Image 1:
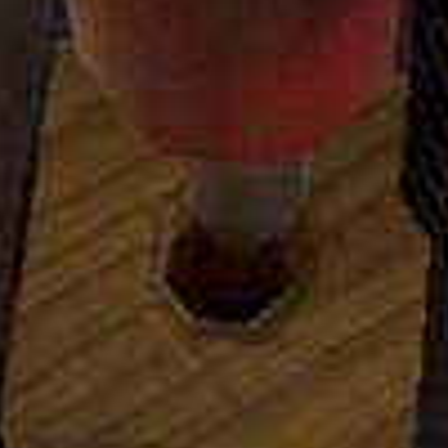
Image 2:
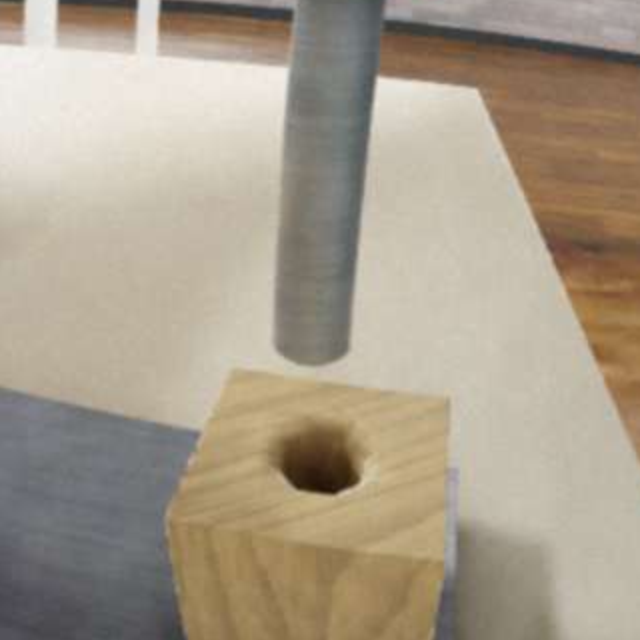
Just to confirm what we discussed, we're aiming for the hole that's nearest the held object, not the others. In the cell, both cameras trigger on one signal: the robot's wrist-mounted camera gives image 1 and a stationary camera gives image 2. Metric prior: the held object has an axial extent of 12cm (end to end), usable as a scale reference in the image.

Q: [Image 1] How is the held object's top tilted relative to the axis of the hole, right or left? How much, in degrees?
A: 0.3 degrees left
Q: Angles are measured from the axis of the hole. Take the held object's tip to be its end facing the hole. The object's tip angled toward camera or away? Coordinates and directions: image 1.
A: away
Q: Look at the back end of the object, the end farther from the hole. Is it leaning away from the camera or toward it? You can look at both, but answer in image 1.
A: Toward it
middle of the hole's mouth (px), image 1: [227, 247]
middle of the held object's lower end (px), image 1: [248, 186]
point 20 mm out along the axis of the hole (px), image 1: [222, 165]
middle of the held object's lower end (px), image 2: [311, 348]
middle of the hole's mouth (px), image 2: [322, 453]
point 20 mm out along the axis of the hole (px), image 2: [329, 308]
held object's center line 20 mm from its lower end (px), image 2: [323, 170]
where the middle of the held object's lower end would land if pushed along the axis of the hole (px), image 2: [307, 452]
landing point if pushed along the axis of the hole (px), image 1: [250, 246]
